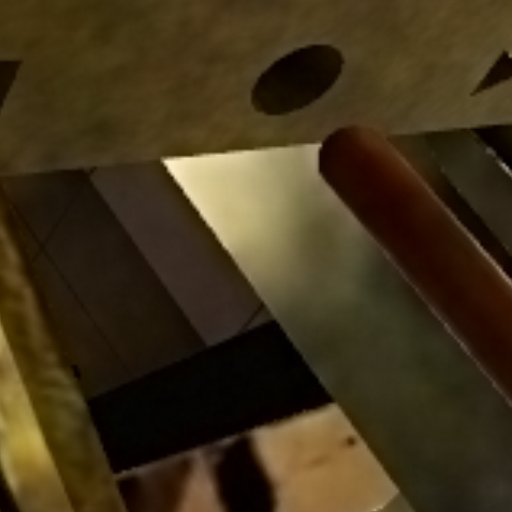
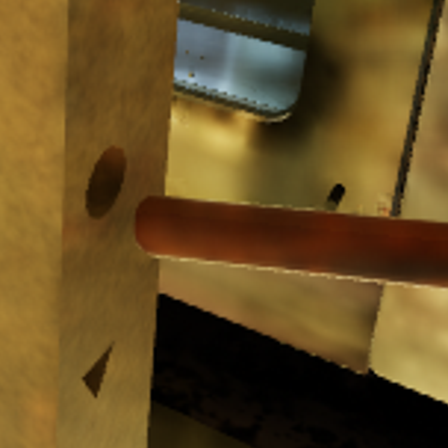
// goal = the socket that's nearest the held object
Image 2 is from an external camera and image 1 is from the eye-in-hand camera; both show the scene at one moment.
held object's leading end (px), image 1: [344, 147]
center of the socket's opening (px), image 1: [298, 80]
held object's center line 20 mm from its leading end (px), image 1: [435, 255]
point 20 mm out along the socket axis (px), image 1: [395, 207]
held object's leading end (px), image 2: [141, 223]
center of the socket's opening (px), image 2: [106, 182]
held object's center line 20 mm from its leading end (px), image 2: [267, 235]
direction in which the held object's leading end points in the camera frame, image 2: [-0.95, -0.02, 0.30]
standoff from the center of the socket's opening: 0.83 cm
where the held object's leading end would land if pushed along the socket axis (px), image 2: [95, 206]
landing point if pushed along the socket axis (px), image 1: [305, 97]
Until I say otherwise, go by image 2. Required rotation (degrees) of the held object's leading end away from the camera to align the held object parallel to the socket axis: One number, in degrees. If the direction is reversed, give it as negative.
3
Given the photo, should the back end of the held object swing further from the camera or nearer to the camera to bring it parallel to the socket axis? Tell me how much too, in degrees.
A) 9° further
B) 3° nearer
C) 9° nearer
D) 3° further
B
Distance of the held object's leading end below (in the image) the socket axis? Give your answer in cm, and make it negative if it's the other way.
0.41
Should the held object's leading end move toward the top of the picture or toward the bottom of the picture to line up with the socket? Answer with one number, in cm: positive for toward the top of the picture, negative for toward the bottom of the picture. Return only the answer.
0.41
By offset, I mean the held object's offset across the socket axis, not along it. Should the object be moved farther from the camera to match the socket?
Yes
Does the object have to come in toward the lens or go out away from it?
out
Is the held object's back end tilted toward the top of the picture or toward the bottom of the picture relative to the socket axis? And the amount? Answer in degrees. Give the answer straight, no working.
up, 13°
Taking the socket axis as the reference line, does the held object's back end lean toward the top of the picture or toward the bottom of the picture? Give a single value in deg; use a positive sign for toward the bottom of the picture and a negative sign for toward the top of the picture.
-13
